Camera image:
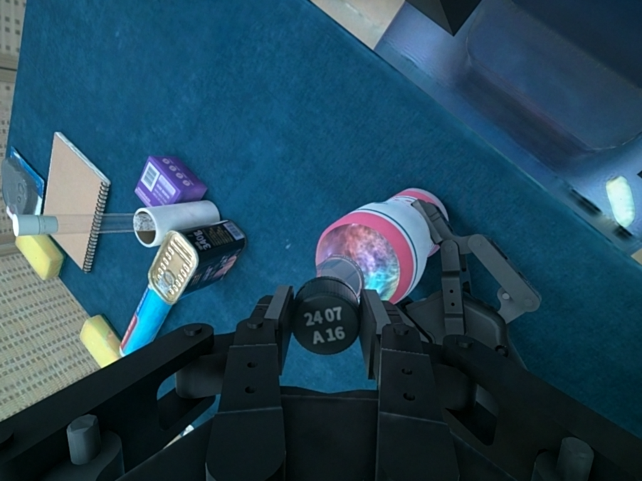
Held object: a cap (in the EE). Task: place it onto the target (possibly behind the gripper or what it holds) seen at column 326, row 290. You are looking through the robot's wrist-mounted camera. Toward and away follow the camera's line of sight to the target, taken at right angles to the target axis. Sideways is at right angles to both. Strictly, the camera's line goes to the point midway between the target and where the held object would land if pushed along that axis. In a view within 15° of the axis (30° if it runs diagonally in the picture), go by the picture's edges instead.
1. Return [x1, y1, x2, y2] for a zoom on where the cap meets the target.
[260, 240, 380, 360]
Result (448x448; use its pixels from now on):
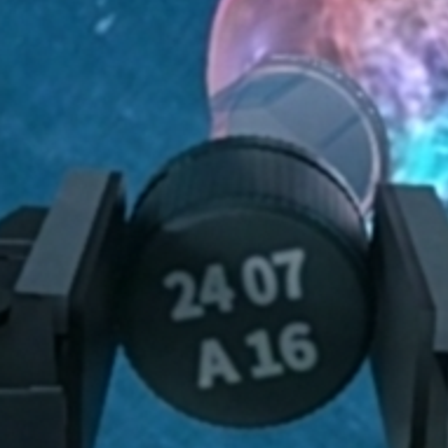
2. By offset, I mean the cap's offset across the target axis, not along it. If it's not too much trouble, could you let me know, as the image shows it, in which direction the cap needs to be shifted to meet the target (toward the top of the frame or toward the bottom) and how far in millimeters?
Toward the top of the frame, 5.8 mm
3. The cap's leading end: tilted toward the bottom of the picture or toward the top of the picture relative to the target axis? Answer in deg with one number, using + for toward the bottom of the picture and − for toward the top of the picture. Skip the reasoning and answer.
-18
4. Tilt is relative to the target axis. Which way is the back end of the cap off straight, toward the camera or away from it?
Toward the camera, by 19°.
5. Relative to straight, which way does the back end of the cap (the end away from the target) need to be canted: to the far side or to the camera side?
Far side
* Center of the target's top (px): (249, 187)
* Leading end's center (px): (246, 247)
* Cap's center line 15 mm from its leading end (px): (245, 304)
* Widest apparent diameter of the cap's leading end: 244 px
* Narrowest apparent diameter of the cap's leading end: 222 px
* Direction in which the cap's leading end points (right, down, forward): [0.02, -0.25, 0.97]
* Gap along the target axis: 7.3 mm
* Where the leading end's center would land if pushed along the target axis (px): (271, 226)
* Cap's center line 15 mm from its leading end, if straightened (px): (189, 297)
